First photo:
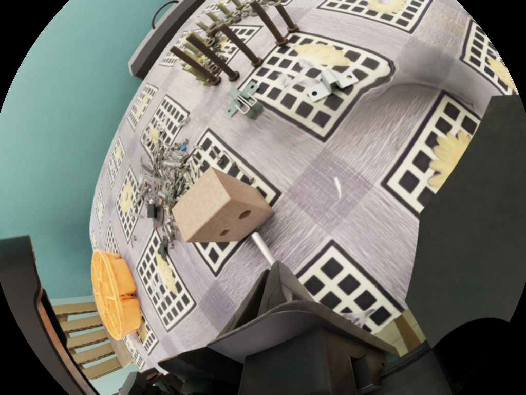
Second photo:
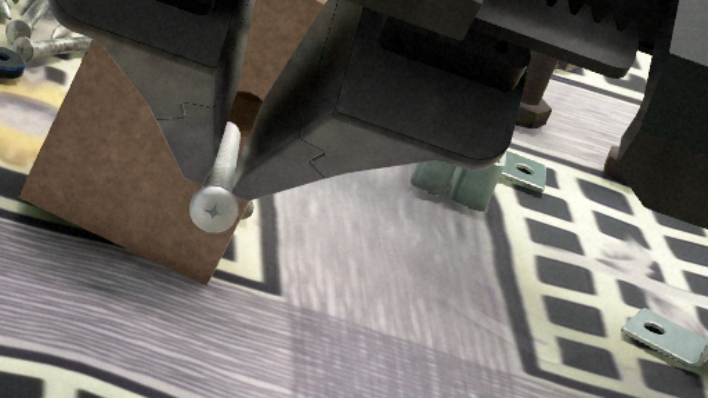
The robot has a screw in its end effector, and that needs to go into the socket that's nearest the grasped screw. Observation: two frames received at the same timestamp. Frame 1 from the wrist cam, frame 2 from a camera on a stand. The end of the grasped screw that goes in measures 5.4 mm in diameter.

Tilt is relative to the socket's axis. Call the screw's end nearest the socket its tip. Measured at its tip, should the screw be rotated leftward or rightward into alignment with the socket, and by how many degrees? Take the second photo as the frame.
Rightward, 3°
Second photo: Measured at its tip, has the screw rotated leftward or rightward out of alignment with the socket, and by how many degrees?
Leftward, 3°
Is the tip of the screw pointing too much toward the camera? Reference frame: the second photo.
No
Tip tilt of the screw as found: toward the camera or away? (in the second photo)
As found, the tip is tilted 5° away from the camera.
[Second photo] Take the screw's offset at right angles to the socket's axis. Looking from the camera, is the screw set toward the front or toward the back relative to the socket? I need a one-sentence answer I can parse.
It is set toward the front.
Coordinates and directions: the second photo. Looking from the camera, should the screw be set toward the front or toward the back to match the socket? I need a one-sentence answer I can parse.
It should be set toward the back.
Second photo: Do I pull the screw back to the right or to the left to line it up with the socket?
right
